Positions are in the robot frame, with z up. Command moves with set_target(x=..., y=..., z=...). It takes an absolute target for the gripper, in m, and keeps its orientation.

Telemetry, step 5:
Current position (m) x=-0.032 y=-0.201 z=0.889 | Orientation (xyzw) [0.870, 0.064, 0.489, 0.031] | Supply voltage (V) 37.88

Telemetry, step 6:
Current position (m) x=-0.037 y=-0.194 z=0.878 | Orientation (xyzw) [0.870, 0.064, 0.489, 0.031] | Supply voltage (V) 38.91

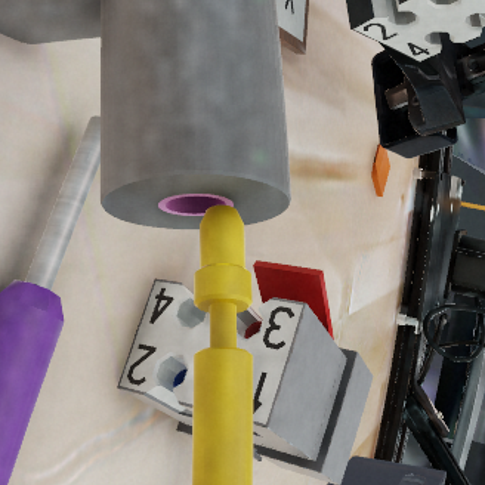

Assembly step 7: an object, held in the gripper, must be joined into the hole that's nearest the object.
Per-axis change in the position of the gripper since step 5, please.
x=-0.005 y=0.007 z=-0.011
